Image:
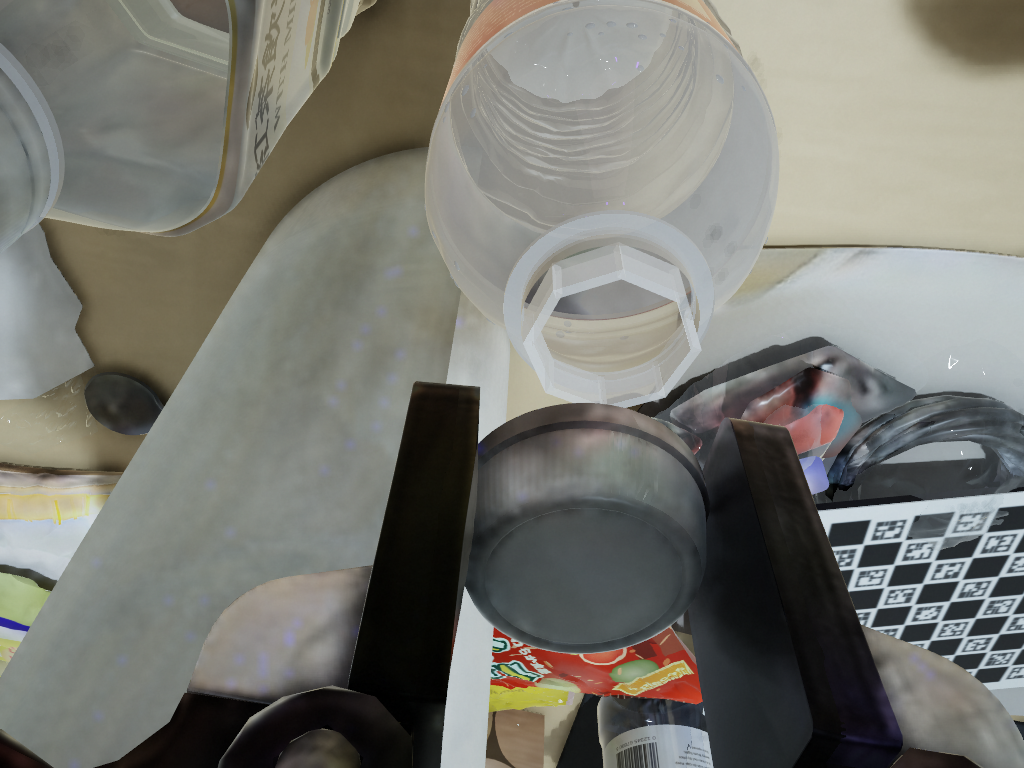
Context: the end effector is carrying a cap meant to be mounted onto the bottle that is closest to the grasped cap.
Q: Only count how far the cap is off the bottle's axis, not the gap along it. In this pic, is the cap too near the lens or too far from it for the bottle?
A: Too far

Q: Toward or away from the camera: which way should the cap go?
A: Toward the camera

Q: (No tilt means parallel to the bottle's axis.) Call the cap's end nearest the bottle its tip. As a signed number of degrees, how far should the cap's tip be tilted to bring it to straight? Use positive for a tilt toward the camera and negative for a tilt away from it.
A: +4°

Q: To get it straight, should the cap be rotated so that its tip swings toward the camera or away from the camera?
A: Toward the camera

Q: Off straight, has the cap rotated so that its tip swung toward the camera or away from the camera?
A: Away from the camera

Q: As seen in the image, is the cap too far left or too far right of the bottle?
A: Too far left

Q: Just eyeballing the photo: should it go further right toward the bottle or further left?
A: It should go further right.
